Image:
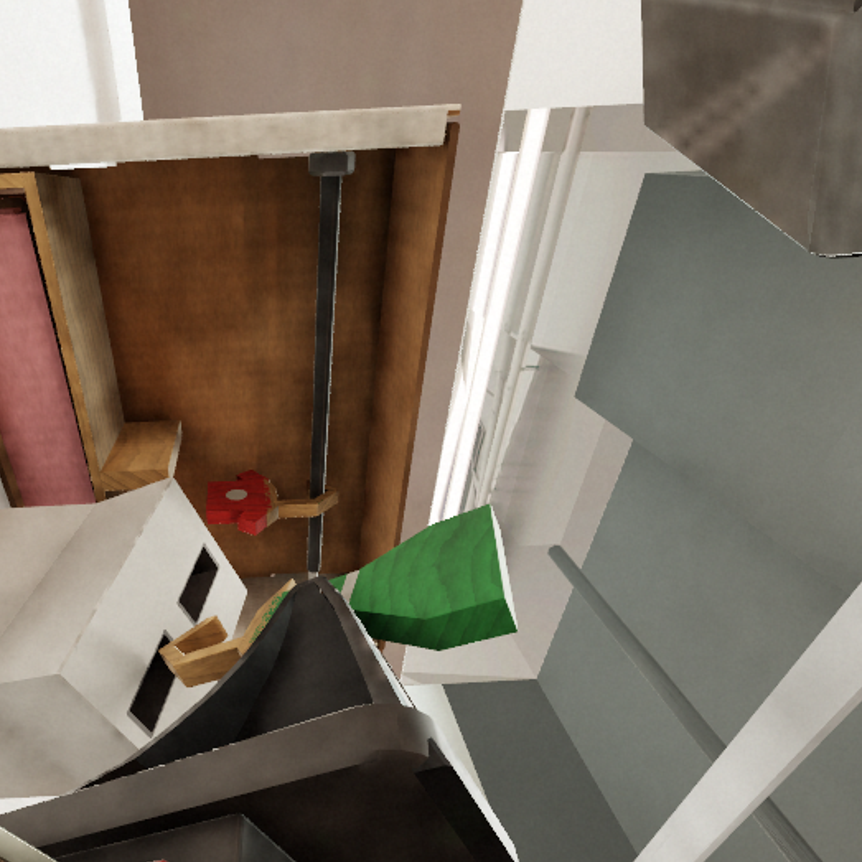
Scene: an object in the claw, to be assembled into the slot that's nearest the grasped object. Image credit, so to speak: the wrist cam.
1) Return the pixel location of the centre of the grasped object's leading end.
(165, 660)
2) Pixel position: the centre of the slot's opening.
(158, 681)
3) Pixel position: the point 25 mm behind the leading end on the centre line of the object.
(243, 636)
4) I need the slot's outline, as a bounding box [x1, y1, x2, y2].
[129, 633, 182, 733]
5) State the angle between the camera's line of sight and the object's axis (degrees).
51 deg
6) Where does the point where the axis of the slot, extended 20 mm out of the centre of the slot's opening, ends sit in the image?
(221, 672)
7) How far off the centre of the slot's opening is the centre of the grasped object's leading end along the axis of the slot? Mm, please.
3 mm
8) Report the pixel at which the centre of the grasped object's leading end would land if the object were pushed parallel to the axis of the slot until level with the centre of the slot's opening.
(155, 662)
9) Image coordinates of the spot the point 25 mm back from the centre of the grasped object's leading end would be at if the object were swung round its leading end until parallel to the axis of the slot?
(246, 647)
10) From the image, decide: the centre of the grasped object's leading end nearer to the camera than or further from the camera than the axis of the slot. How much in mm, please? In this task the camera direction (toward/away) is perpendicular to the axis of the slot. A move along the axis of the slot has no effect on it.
0 mm
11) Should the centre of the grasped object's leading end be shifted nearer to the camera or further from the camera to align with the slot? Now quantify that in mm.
0 mm
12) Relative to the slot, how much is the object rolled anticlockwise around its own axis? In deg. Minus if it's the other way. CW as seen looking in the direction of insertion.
-15
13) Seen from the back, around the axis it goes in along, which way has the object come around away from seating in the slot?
Clockwise
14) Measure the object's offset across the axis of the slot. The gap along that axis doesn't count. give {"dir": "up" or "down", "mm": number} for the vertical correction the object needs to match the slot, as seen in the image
{"dir": "down", "mm": 5}
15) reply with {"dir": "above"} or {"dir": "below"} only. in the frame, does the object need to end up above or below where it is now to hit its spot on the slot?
{"dir": "below"}
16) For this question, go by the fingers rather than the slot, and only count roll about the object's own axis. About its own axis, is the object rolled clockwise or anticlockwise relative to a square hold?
Clockwise
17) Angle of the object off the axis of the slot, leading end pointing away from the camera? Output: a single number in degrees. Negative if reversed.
1
